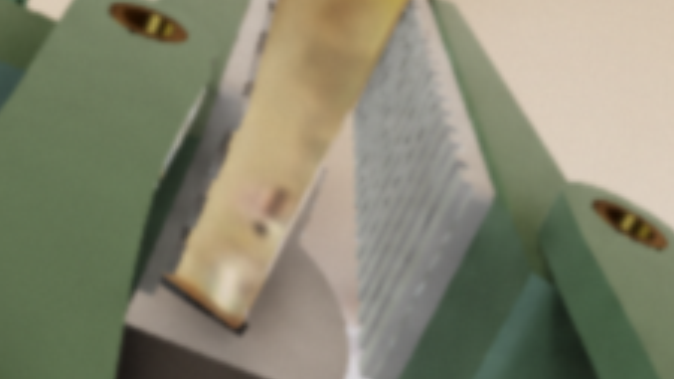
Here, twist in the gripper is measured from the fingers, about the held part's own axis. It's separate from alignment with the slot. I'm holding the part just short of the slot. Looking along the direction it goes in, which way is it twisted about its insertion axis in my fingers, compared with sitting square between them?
Clockwise
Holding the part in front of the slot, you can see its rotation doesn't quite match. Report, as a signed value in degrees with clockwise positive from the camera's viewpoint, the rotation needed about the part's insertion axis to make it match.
-11.4 degrees
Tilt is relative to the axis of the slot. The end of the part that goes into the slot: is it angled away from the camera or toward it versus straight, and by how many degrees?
Toward the camera, 5.8°
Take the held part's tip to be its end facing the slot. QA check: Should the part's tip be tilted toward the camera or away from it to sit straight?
The tip should be tilted 5.8° away from the camera.
